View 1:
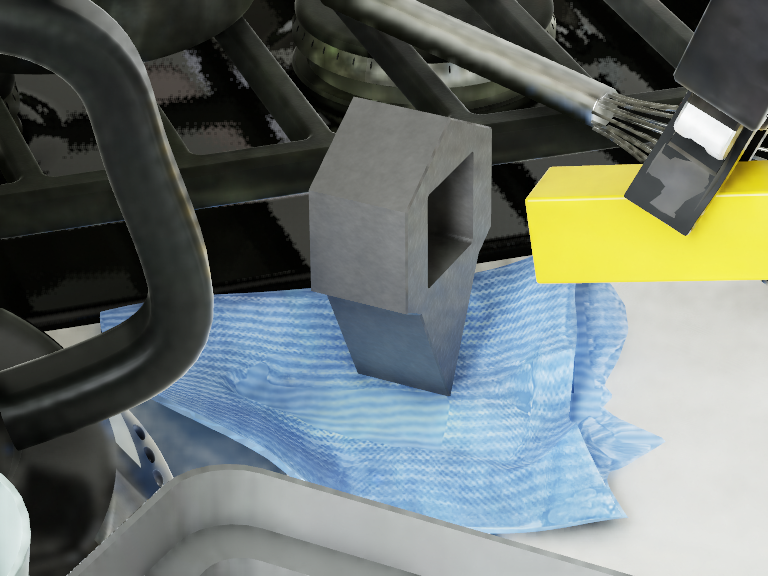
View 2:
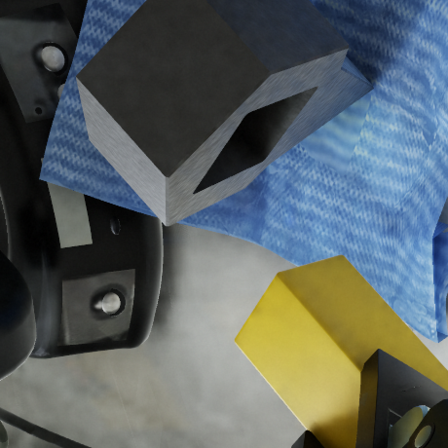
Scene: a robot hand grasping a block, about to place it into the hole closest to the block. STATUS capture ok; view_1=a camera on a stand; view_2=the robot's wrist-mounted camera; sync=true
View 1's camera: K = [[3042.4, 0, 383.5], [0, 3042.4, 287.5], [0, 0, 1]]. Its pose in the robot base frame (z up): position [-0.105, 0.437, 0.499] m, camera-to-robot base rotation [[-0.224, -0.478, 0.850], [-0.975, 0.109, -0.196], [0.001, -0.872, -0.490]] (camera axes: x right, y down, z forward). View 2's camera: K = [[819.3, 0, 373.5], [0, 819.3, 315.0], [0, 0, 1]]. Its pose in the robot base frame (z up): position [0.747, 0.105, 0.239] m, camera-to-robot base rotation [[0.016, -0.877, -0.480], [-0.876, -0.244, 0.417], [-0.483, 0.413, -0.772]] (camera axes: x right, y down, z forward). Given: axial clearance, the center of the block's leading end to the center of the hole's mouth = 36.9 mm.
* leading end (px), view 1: [542, 225]
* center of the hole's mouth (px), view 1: [450, 219]
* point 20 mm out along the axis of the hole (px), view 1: [510, 233]
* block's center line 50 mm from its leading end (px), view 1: [709, 221]
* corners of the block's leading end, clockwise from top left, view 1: [548, 165], [560, 250], [535, 285], [523, 198]
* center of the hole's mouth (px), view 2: [256, 139]
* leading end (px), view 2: [287, 295]
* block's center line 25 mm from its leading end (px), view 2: [348, 365]
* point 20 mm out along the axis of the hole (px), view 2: [306, 195]
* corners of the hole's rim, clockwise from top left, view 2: [246, 113], [320, 84], [263, 161], [191, 195]
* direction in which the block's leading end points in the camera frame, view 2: [-0.64, -0.72, 0.26]
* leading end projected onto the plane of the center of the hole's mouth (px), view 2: [195, 192]
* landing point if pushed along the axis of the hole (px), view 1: [428, 198]
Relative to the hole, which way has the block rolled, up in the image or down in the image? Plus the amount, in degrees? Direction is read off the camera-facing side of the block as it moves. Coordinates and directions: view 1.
up, 5°
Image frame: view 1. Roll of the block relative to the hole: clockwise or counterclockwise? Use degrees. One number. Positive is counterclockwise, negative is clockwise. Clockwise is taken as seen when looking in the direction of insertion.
-5
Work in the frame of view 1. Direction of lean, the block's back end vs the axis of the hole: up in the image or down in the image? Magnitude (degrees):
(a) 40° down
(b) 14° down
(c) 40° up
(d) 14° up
d
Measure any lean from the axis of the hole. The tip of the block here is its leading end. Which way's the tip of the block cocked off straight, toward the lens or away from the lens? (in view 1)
Toward
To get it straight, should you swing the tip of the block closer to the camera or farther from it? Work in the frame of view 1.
farther
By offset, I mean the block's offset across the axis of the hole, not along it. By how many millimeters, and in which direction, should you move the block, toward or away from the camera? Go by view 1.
20.9 mm away from the camera
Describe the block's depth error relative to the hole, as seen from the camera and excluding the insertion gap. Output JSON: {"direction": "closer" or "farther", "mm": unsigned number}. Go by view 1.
{"direction": "closer", "mm": 20.9}
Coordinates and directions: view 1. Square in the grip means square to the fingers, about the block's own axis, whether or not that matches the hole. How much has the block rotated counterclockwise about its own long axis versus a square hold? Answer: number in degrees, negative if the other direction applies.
8
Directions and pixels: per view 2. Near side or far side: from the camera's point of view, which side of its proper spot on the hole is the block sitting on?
Near side
